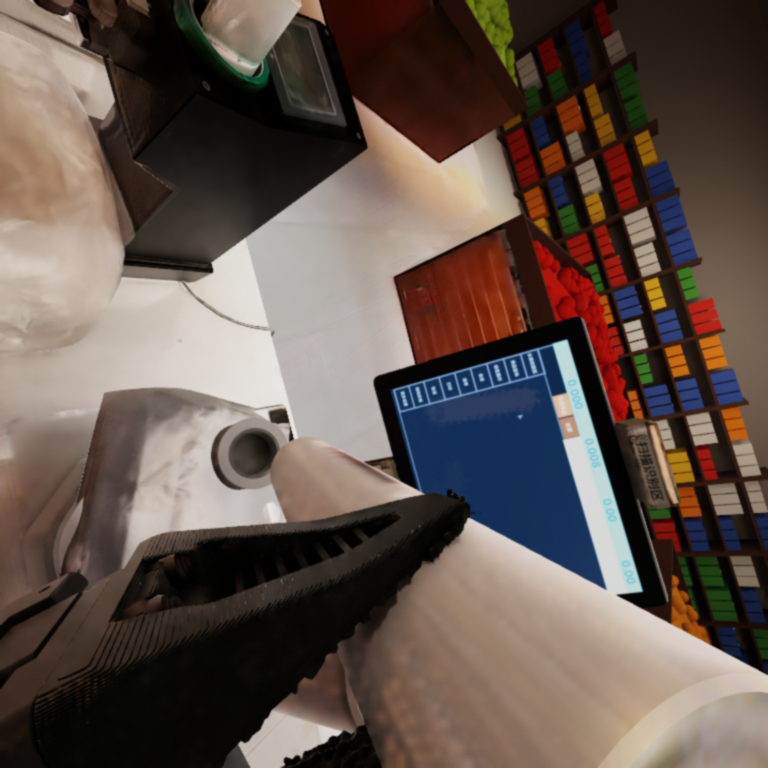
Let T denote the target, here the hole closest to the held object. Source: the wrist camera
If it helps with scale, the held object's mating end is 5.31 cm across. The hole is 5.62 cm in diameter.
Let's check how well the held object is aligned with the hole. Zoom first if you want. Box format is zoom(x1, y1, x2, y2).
zoom(160, 320, 460, 620)
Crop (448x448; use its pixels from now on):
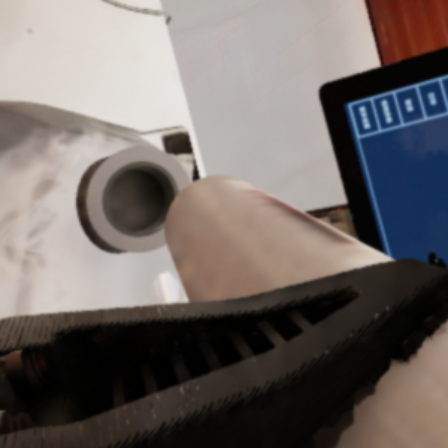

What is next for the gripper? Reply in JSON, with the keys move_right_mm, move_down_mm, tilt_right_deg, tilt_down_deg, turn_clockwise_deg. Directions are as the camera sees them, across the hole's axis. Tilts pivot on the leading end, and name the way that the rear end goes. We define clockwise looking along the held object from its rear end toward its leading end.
{"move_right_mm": 11.1, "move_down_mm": -23.8, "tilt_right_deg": 10, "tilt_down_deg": -10, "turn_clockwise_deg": 0}

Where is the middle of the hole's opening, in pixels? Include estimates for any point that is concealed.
(141,198)

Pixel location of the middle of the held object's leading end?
(217,225)

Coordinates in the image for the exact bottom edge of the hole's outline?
(139,232)

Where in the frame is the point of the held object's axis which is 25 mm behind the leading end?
(225,233)

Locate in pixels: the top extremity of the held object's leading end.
(220,173)

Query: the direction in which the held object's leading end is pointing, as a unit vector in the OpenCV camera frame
[-0.33, 0.02, 0.94]

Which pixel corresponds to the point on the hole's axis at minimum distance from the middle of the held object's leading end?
(239,179)

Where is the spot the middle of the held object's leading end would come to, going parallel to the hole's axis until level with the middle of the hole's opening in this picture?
(126,227)

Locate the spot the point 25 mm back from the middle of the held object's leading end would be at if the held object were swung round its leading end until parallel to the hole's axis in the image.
(234,224)
